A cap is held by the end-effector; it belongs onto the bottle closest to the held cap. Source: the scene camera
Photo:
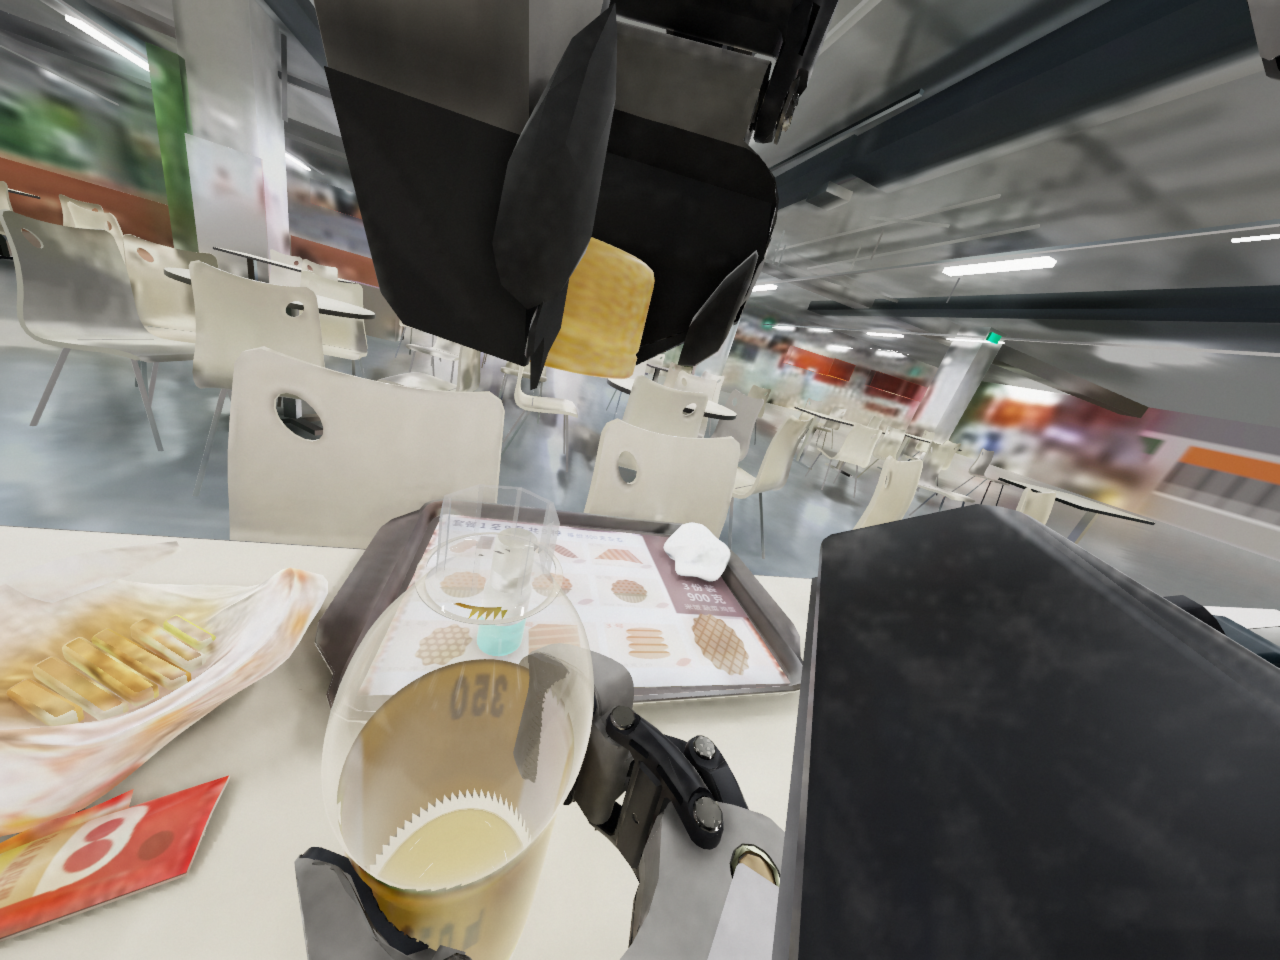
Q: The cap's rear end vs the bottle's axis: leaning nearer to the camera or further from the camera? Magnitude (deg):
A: 1° nearer
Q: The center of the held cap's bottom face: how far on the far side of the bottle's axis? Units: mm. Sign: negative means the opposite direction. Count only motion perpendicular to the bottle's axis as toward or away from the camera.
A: -1.6
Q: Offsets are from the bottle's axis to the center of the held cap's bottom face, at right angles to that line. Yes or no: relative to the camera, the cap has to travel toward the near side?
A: No
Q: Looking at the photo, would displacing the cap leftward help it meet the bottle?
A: Yes
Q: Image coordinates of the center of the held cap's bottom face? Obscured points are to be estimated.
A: (551, 354)
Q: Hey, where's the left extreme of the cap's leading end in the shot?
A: (460, 331)
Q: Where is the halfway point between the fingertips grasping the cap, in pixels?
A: (539, 352)
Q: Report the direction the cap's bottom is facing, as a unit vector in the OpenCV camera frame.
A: [-0.26, 0.89, 0.37]
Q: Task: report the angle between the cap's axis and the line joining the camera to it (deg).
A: 83
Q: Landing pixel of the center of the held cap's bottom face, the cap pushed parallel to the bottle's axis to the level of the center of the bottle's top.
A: (523, 515)
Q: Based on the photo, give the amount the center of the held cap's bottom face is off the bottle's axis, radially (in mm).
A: 4.4
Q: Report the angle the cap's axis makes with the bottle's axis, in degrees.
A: 1
